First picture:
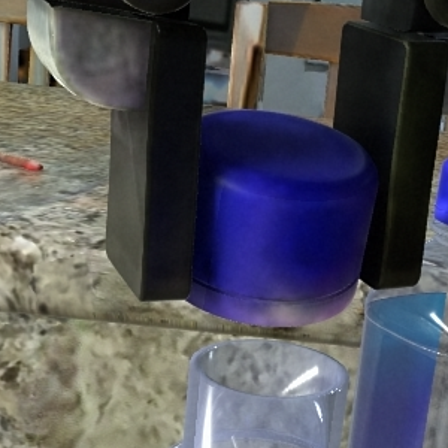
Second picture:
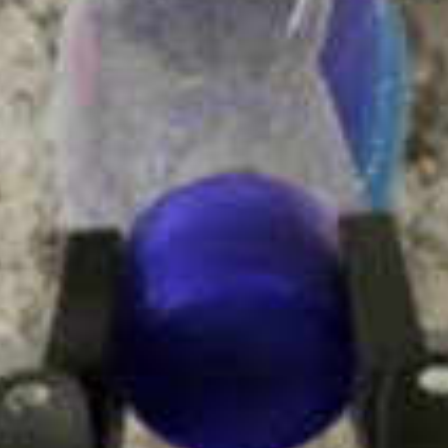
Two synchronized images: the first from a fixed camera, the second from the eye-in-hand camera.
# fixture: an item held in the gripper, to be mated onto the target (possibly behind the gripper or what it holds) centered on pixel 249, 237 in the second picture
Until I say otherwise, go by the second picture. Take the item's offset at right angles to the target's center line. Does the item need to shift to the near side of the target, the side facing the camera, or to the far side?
far

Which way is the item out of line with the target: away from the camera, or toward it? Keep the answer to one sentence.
It is out of line toward the camera.

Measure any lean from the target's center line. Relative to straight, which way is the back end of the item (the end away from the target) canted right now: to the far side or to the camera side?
Far side

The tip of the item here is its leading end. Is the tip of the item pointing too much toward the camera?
Yes

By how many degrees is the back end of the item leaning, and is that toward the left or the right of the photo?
2.3°, toward the left.

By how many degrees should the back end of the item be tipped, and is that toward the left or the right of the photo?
2.3°, toward the right.

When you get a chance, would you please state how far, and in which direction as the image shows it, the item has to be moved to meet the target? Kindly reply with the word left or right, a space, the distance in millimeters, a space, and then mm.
right 2.4 mm

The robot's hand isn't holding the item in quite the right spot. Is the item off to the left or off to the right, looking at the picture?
It's off to the left.

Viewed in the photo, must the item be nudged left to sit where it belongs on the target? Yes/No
No
